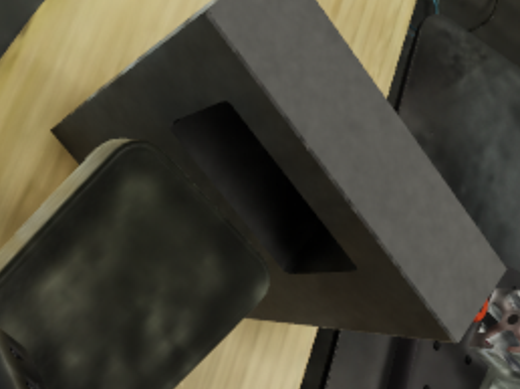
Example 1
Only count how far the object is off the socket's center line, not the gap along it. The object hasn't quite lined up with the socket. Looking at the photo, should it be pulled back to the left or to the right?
It should be pulled back to the right.
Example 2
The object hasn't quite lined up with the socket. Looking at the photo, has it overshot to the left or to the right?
It has overshot to the left.
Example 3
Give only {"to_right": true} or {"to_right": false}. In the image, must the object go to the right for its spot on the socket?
{"to_right": true}
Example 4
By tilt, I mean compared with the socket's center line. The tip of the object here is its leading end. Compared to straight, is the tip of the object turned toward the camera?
Yes
